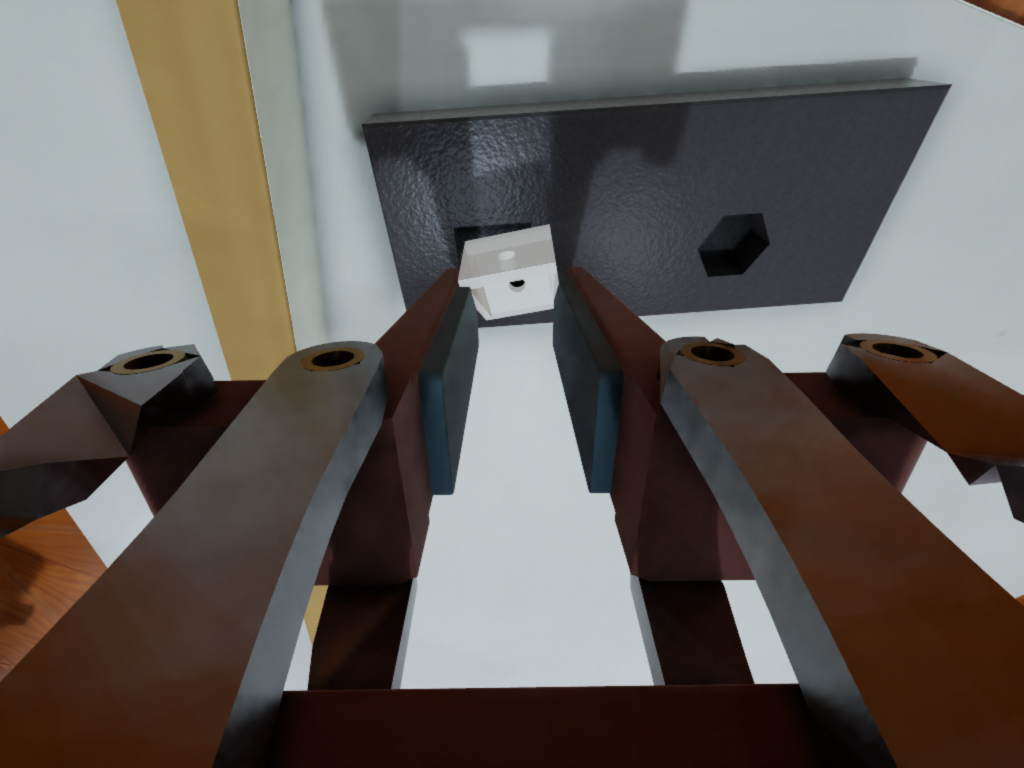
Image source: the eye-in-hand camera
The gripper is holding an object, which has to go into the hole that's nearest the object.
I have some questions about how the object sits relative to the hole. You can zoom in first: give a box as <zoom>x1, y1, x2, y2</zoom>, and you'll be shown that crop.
<zoom>400, 130, 600, 330</zoom>
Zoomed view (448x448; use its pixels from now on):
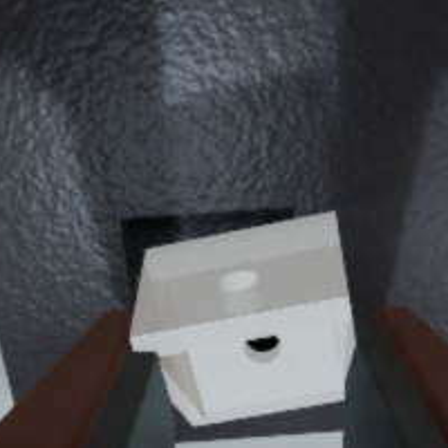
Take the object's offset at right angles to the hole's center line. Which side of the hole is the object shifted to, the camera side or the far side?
The camera side, 4 mm.
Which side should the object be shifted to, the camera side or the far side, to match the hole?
The far side, 4 mm.
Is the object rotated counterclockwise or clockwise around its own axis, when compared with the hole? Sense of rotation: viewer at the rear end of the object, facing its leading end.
counterclockwise
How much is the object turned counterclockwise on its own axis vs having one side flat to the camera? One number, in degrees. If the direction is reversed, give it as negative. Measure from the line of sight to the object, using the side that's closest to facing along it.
11
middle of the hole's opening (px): (213, 298)
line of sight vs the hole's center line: 25°
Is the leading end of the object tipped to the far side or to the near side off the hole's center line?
near side
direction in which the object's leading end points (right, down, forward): [0.00, -0.67, 0.74]
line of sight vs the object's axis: 28°
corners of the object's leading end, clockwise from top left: (145, 249), (335, 210), (361, 385), (194, 414)
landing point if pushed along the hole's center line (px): (251, 263)
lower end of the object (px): (259, 320)
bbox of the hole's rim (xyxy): [119, 206, 297, 380]
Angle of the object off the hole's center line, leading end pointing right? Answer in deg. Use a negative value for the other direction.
3
